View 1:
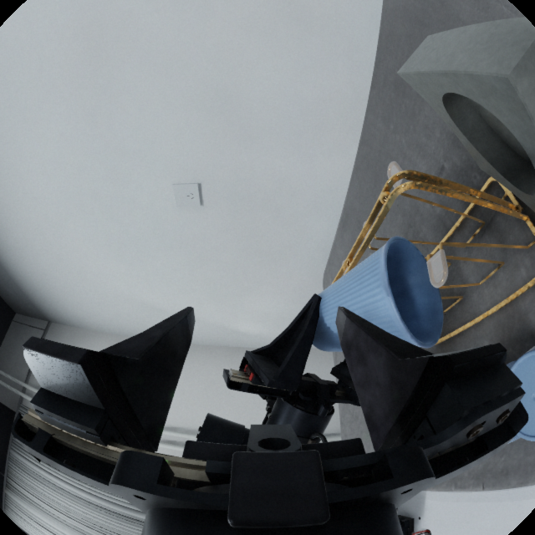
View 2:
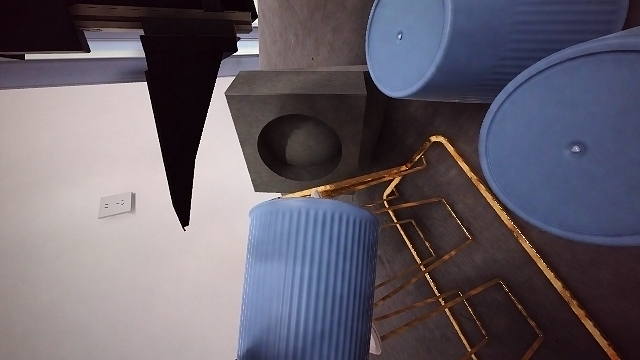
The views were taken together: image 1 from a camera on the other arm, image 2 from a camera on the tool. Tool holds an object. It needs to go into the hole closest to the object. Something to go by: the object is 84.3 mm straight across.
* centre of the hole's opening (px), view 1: (490, 143)
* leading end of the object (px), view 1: (419, 289)
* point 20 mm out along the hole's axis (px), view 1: (474, 162)
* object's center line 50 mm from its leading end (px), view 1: (368, 308)
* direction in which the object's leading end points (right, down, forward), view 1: [0.47, -0.38, -0.80]
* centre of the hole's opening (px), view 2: (299, 151)
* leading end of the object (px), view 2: (314, 223)
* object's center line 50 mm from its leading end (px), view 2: (307, 310)
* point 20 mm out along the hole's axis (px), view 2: (297, 164)
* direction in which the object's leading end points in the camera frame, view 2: [0.08, -0.88, 0.47]
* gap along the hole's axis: 0.1098 m
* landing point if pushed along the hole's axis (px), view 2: (322, 128)
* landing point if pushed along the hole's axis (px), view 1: (530, 185)
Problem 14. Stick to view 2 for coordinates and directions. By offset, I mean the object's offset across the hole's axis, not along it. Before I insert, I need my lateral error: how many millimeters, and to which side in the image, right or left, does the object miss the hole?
19.5 mm, right
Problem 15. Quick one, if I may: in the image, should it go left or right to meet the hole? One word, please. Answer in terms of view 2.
left
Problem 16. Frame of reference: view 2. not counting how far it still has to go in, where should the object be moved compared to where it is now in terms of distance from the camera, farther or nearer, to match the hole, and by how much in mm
farther, 32.6 mm
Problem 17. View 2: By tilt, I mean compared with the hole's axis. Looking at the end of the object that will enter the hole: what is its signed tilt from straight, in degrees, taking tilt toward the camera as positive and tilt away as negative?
16°
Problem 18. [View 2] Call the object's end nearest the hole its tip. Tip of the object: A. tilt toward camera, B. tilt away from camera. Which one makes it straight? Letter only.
B
